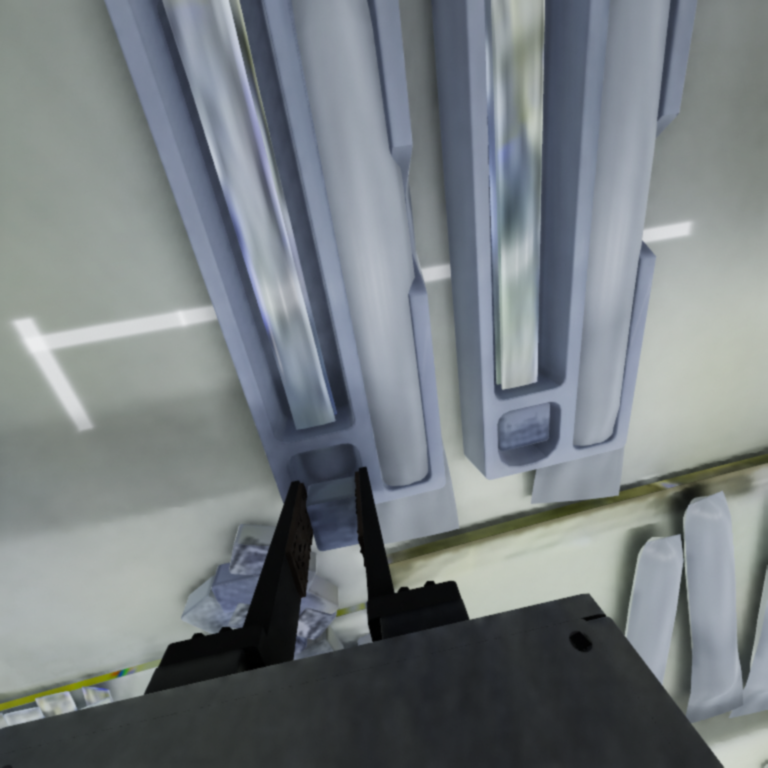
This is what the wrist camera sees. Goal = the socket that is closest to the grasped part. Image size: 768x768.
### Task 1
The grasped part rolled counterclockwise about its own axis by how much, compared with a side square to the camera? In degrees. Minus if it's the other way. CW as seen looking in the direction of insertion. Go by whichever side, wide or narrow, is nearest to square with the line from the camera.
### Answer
+12
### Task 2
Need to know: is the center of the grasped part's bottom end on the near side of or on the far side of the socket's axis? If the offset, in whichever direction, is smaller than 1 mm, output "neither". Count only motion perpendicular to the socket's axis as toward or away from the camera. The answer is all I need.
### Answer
far side
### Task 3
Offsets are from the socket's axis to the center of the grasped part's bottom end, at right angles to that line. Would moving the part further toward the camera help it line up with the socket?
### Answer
Yes
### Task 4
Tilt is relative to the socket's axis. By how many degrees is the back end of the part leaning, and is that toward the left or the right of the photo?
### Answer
3°, toward the left.
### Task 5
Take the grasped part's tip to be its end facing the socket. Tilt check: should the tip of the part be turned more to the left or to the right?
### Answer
left
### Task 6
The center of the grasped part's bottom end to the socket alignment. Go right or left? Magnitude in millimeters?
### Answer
left, 5 mm
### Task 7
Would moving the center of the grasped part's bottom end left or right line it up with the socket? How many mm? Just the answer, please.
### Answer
left, 5 mm
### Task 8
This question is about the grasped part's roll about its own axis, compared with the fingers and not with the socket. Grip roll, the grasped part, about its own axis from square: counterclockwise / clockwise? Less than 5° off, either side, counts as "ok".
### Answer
ok
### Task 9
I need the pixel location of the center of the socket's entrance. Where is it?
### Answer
(328, 476)
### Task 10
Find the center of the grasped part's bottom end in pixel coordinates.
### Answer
(338, 501)
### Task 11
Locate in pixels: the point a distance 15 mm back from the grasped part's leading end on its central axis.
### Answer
(338, 522)
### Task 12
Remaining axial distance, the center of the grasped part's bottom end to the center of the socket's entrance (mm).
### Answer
3 mm
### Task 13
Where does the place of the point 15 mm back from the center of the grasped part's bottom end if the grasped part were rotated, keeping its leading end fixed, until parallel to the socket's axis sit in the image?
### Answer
(339, 522)
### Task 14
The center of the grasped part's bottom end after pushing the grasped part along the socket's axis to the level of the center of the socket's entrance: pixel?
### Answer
(338, 498)
